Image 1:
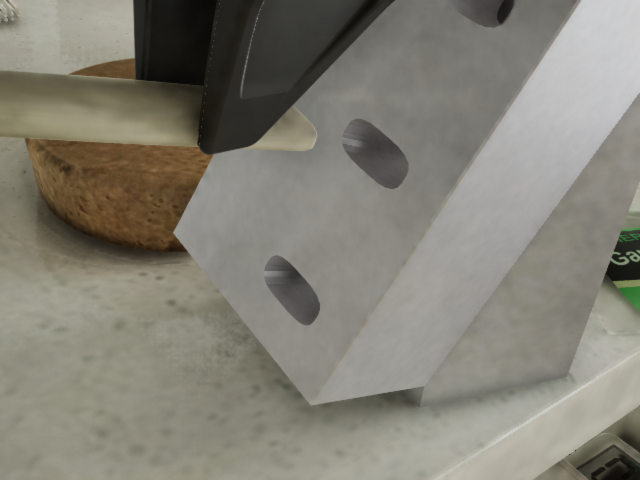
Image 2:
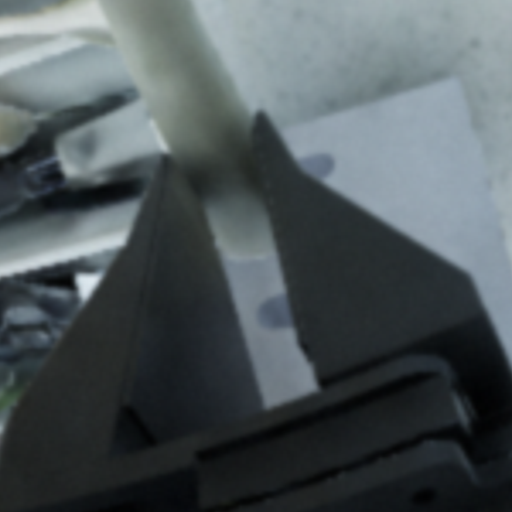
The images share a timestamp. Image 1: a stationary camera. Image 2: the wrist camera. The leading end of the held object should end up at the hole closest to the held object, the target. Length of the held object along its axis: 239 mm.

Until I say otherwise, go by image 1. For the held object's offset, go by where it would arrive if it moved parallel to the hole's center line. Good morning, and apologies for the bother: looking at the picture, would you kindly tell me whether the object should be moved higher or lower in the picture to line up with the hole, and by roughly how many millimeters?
Lower, by 3 mm
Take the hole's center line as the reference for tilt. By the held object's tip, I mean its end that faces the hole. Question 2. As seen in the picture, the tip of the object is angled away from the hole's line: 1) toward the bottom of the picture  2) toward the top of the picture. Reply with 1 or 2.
2
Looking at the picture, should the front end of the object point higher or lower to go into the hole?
lower
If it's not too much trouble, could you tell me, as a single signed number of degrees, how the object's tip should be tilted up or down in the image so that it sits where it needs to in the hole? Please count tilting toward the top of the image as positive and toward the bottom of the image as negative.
-6°
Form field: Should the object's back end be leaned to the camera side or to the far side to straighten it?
The back end should be leaned 3° to the camera side.
